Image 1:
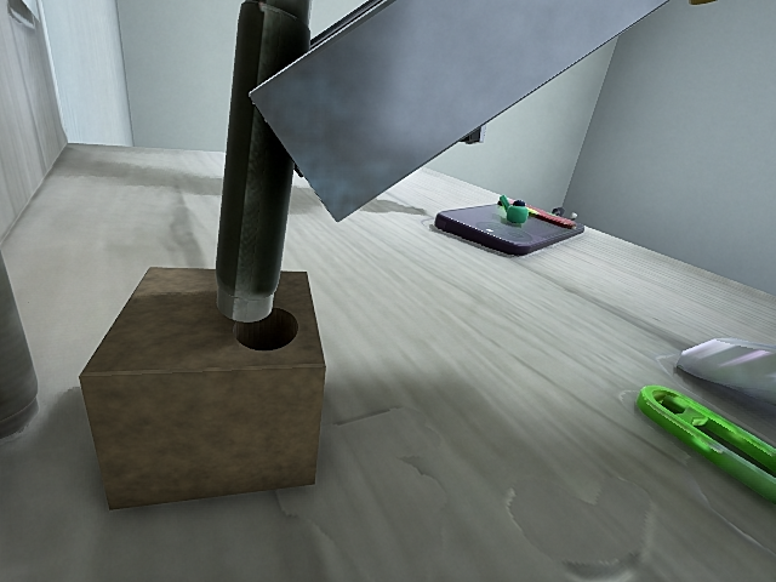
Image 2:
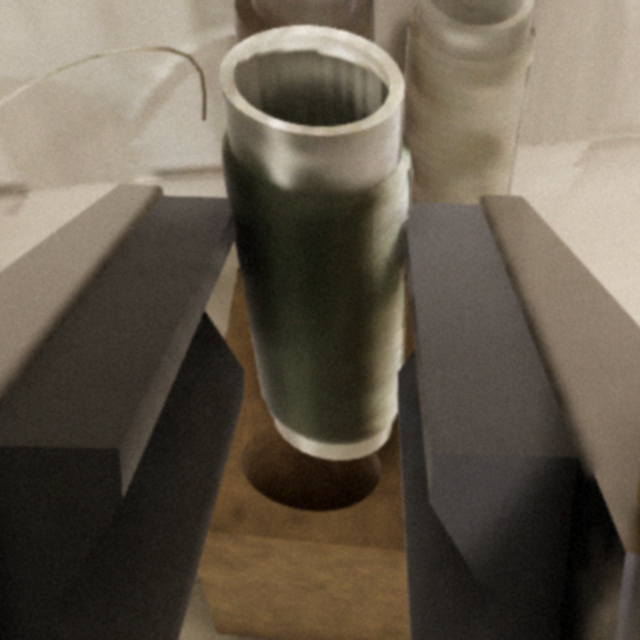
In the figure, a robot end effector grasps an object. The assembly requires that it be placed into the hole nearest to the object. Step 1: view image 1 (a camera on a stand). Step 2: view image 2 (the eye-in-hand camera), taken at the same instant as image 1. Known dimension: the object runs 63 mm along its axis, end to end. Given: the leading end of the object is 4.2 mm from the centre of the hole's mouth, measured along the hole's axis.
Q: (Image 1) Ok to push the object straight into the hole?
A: No. Swing the object's back end 6° left, pivoting on its leading end. Shift the object 4.5 mm right and 2.5 mm to the near side. Then push it straight in.
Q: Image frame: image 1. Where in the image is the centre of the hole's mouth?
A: (266, 327)
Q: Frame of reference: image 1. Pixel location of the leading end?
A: (245, 305)
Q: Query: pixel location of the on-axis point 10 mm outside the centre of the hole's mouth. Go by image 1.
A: (267, 286)
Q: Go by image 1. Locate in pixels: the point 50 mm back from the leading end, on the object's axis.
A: (275, 46)
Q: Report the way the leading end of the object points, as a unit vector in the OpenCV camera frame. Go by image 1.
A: [-0.24, 0.89, 0.39]
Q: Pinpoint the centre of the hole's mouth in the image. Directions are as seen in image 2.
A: (311, 464)
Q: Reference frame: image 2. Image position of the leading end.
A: (333, 418)
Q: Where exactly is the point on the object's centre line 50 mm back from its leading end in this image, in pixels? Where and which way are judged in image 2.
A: (317, 177)
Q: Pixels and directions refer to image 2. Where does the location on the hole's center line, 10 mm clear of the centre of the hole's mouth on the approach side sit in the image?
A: (308, 423)
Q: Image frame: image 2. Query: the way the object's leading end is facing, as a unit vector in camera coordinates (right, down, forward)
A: [-0.03, 0.30, 0.95]
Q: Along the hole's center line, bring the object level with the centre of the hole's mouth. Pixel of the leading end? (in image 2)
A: (333, 435)
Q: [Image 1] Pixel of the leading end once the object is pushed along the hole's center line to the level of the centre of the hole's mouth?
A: (245, 321)
